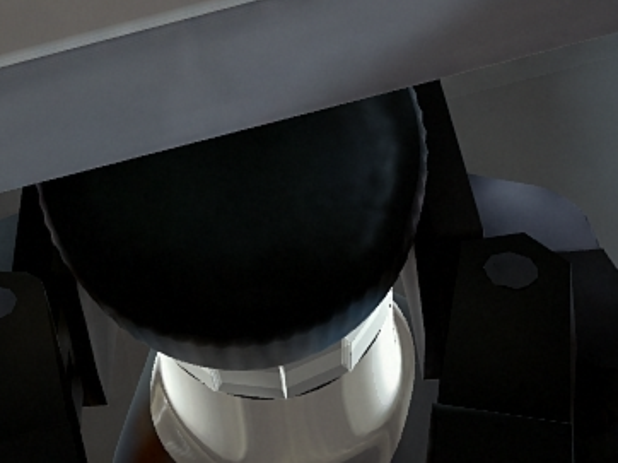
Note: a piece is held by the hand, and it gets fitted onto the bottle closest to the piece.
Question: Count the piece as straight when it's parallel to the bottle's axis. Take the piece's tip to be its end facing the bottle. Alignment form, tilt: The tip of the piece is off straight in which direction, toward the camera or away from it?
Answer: The tip is off straight by 8° away from the camera.
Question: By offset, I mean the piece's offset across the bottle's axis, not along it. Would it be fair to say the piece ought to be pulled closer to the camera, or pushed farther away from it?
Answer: pushed
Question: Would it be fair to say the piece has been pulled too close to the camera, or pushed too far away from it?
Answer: pulled
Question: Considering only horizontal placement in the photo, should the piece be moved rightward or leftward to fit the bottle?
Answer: It should be moved rightward.
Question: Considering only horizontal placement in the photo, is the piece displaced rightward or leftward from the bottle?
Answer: It's displaced leftward.
